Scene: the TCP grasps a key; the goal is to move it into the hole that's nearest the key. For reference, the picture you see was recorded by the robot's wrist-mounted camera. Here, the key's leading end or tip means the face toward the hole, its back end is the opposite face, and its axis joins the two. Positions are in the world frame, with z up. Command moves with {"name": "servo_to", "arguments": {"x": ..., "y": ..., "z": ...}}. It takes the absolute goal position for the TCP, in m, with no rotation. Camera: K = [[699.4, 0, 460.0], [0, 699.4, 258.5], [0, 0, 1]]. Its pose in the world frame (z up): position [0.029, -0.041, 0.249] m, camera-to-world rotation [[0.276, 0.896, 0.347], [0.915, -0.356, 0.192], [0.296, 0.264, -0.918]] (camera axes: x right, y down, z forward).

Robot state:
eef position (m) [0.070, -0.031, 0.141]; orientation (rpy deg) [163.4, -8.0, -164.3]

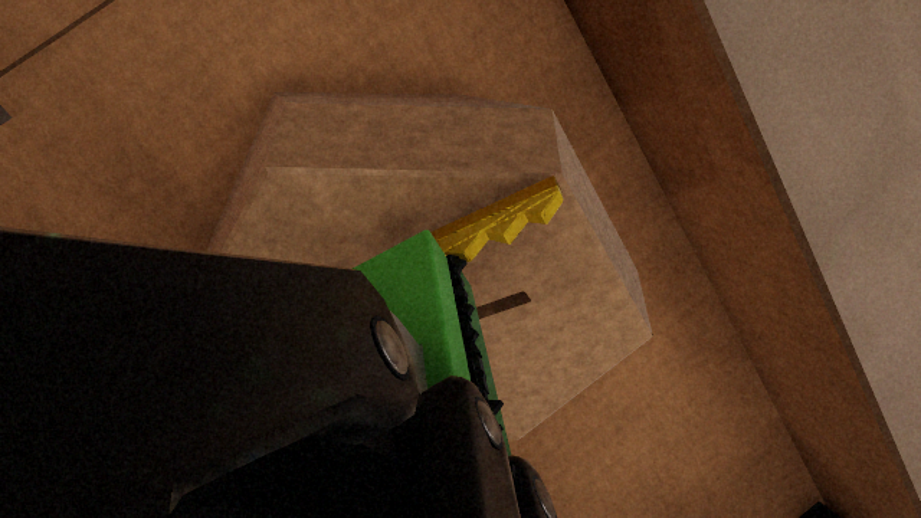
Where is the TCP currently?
[0.070, -0.031, 0.141]
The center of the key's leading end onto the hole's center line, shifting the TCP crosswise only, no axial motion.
{"name": "servo_to", "arguments": {"x": 0.097, "y": -0.037, "z": 0.126}}
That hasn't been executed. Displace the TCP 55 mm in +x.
{"name": "servo_to", "arguments": {"x": 0.125, "y": -0.031, "z": 0.141}}
